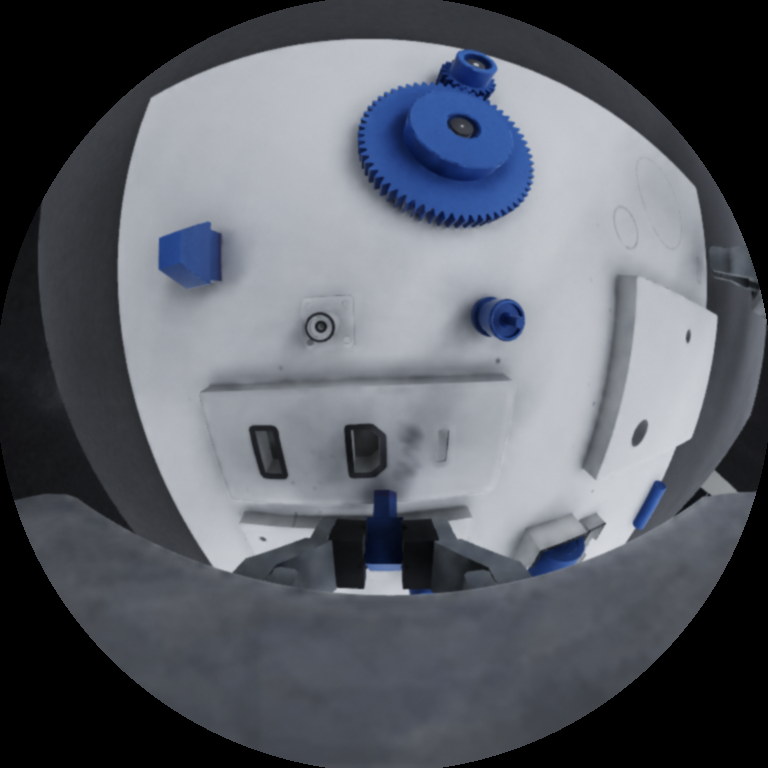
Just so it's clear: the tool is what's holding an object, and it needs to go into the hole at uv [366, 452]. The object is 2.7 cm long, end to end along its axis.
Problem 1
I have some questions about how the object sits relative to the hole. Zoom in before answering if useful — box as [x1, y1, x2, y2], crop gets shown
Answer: [250, 410, 500, 660]
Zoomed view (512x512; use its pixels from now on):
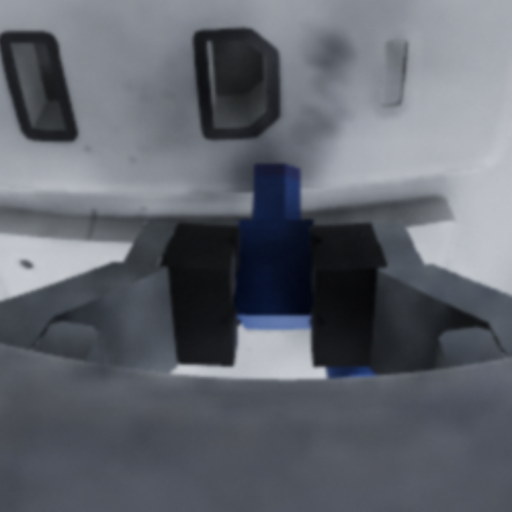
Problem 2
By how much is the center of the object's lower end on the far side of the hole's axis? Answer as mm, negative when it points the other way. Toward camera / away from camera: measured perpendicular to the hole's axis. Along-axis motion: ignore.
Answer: 19.2
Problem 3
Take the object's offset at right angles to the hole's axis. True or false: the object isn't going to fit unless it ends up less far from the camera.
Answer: True
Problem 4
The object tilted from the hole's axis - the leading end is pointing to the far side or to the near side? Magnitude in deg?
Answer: 26° to the near side
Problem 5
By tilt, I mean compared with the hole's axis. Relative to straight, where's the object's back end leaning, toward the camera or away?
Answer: It's leaning away from the camera.
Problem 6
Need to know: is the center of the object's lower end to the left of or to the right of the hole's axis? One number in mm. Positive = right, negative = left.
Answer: 6.0
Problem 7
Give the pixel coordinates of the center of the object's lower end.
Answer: x=278, y=181
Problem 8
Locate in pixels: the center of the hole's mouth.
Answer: x=238, y=87
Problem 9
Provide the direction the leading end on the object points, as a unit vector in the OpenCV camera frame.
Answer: [0.01, -0.69, 0.72]
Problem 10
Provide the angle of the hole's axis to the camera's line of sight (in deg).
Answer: 32
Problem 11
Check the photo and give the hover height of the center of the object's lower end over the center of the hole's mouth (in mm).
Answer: 4.2
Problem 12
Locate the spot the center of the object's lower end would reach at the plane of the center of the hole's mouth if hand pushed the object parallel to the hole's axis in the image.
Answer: x=277, y=167
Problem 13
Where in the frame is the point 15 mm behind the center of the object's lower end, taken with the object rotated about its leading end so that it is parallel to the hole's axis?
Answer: x=285, y=240
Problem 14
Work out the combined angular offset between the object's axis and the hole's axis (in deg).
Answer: 26
